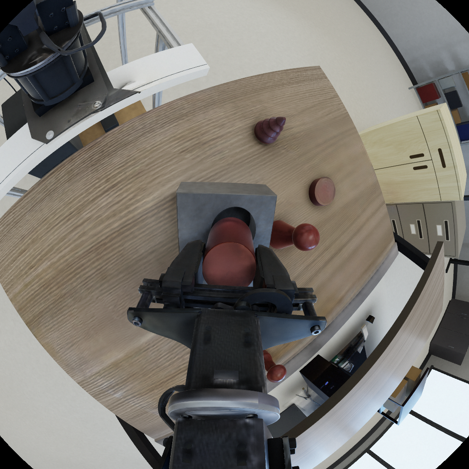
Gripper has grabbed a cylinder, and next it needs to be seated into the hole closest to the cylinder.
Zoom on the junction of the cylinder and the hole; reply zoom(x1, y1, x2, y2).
zoom(200, 170, 310, 280)
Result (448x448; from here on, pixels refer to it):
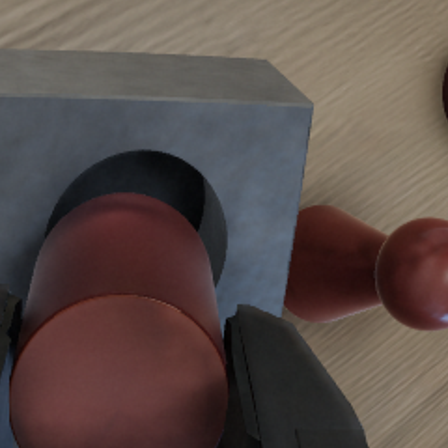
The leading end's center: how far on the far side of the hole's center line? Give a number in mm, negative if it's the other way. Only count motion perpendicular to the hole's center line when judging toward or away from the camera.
6.1
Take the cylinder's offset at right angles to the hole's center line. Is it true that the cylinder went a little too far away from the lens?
Yes
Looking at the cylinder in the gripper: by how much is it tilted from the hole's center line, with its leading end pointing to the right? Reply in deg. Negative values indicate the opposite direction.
6
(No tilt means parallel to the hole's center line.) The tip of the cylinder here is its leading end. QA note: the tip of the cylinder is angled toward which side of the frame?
Right
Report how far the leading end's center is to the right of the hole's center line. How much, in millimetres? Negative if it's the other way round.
-4.4
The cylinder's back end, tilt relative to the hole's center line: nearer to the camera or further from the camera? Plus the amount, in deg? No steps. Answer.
2 deg nearer
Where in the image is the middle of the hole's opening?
[136, 252]
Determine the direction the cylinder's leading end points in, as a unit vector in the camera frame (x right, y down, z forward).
[-0.02, -0.44, 0.90]
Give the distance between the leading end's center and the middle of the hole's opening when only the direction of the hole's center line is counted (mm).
2.0
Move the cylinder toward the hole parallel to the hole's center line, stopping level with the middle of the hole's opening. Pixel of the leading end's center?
[121, 284]
